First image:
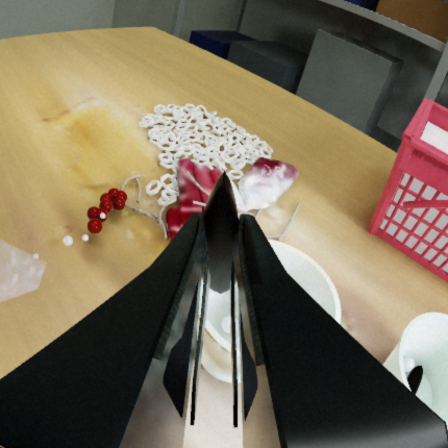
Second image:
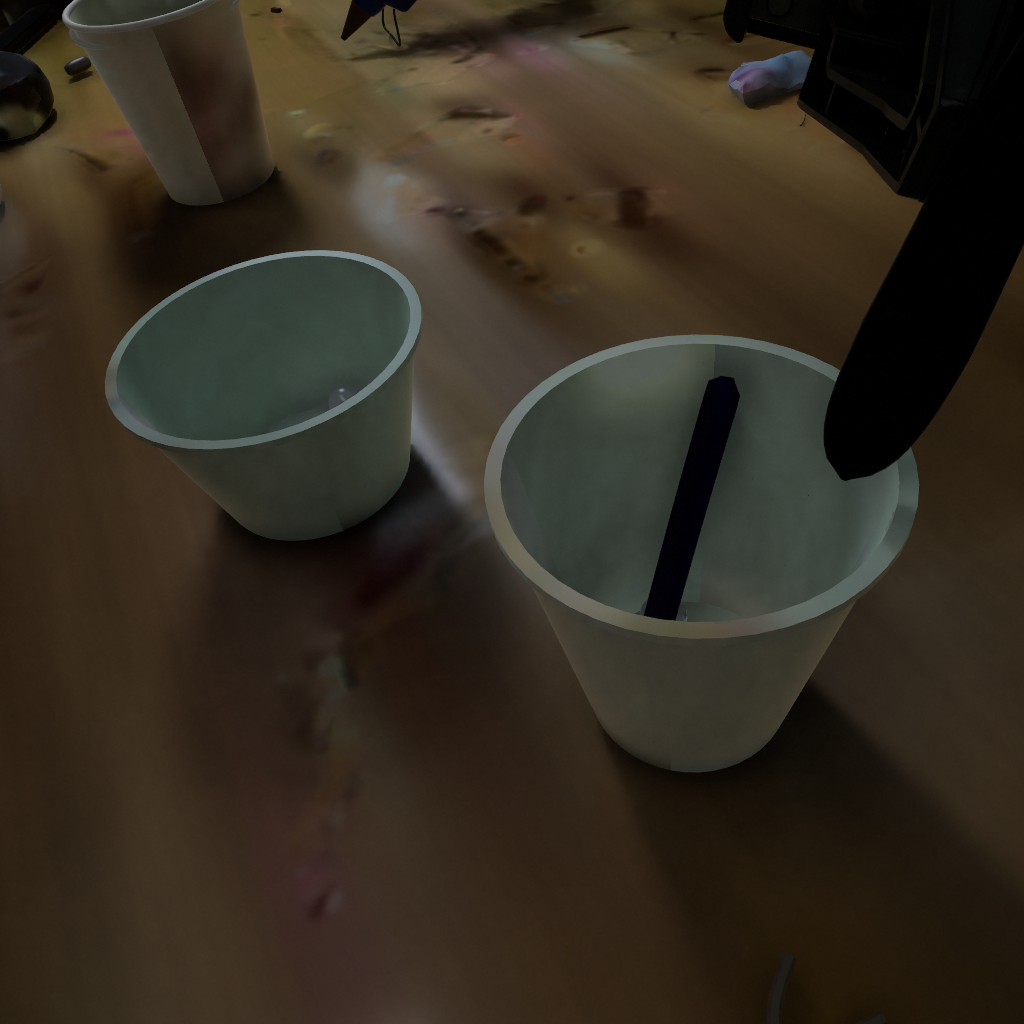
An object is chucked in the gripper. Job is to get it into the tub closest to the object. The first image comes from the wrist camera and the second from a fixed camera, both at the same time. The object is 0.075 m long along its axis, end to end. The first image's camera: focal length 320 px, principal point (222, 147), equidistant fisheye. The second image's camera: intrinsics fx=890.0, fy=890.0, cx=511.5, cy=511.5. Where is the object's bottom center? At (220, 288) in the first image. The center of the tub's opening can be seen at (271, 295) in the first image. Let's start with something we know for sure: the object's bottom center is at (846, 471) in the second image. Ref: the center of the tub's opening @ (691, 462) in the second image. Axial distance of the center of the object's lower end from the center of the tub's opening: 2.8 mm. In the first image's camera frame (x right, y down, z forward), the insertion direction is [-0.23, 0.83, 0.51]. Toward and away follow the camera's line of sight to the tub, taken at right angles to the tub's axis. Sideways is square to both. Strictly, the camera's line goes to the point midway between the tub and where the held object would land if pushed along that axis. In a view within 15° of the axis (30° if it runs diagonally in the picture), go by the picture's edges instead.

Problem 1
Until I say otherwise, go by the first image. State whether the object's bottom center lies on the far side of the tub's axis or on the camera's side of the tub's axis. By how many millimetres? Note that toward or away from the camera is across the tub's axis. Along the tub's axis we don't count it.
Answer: 12 mm to the camera's side
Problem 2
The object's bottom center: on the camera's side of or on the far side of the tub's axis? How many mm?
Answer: 12 mm to the camera's side
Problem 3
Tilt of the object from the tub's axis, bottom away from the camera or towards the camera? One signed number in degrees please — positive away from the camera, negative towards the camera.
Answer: +16.1
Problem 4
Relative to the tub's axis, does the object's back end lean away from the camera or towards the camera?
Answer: towards
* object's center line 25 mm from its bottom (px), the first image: (220, 264)
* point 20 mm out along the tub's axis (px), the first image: (286, 270)
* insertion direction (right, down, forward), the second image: [0.13, 0.67, 0.73]
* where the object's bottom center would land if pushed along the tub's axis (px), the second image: (843, 483)
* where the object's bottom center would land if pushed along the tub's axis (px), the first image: (218, 291)
